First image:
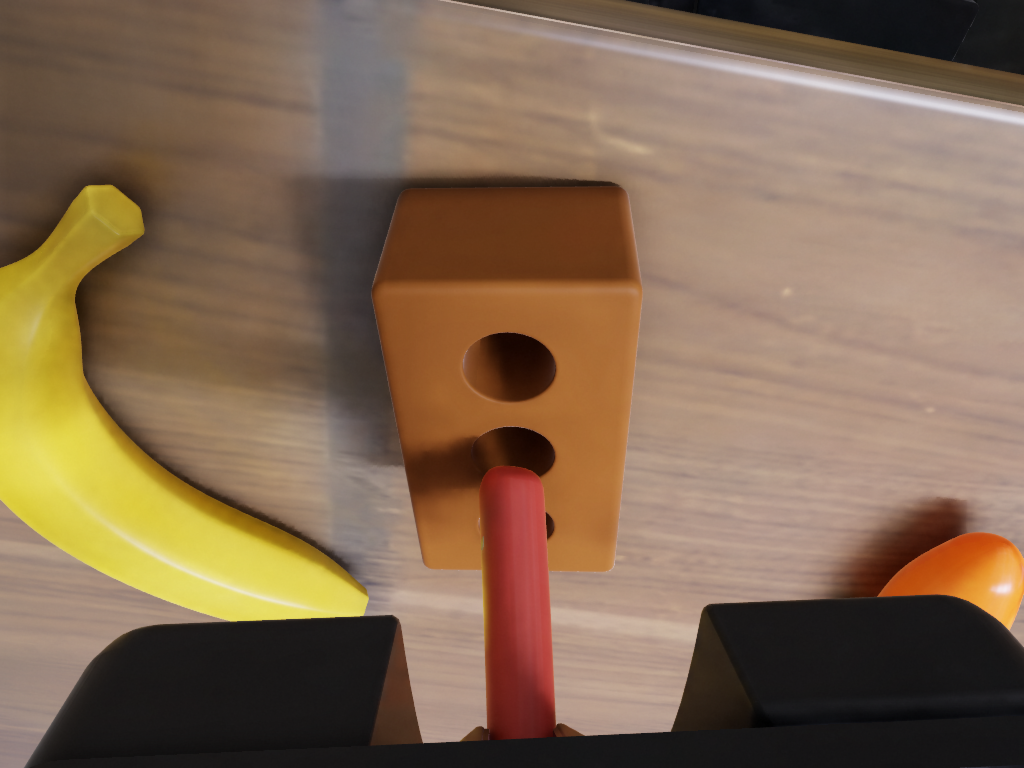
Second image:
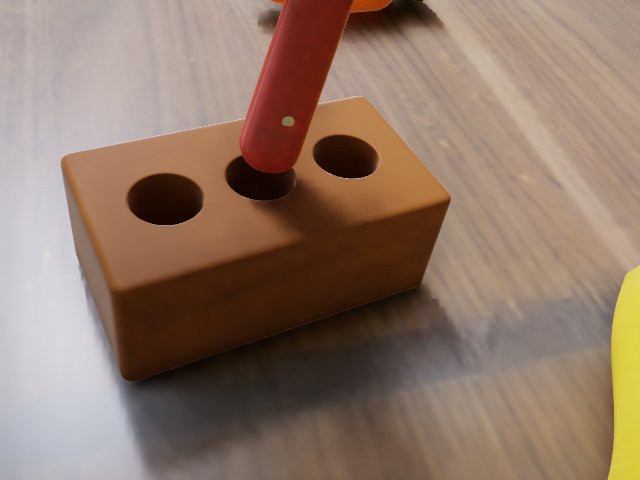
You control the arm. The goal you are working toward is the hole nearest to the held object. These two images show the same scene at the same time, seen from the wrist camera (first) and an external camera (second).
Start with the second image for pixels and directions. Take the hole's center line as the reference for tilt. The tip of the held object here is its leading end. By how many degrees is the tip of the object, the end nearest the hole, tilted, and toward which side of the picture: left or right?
13.4° to the left

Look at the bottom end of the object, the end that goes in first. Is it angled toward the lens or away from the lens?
toward
